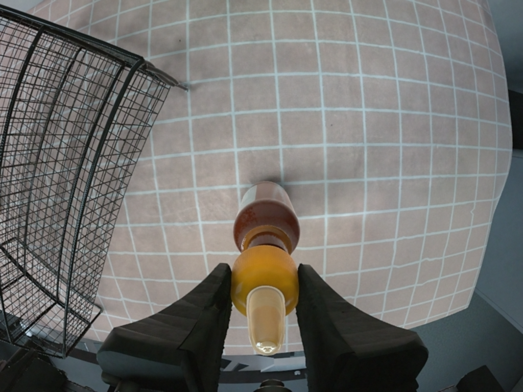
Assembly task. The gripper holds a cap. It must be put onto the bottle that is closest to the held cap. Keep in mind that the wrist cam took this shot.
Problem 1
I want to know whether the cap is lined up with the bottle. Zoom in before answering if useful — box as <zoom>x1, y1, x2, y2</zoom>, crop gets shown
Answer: <zoom>160, 190, 360, 390</zoom>
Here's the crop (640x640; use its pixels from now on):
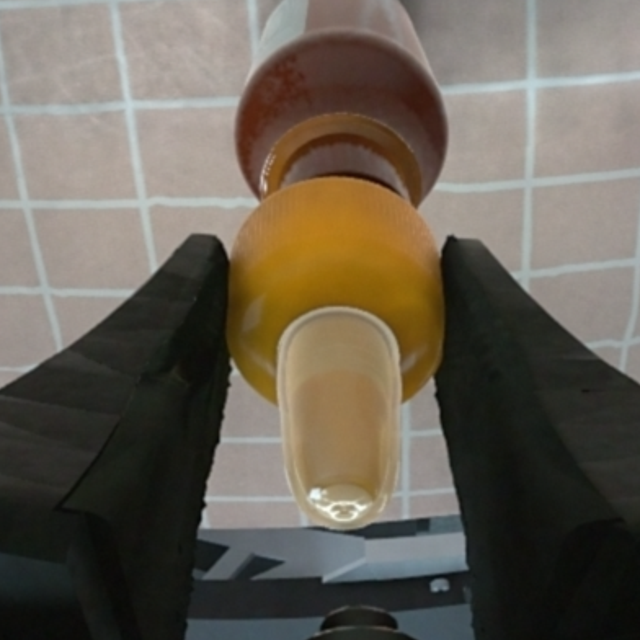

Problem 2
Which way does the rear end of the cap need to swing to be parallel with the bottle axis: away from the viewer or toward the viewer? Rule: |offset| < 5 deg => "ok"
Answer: ok

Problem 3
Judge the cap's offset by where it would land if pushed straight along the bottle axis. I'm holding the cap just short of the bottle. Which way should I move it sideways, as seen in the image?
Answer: Right.

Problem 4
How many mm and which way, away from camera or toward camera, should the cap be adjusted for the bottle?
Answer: 2.8 mm away from the camera.

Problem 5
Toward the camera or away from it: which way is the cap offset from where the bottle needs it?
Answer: Toward

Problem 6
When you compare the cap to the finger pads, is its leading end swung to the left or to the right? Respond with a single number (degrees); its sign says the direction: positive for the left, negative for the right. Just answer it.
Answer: 0
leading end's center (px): (334, 270)
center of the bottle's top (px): (344, 235)
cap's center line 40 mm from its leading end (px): (334, 447)
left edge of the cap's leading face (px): (230, 270)
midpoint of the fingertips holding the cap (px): (334, 288)
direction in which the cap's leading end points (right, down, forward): [0.01, -0.21, 0.98]
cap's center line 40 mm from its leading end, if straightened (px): (335, 449)
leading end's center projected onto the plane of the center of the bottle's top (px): (334, 221)
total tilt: 1 deg
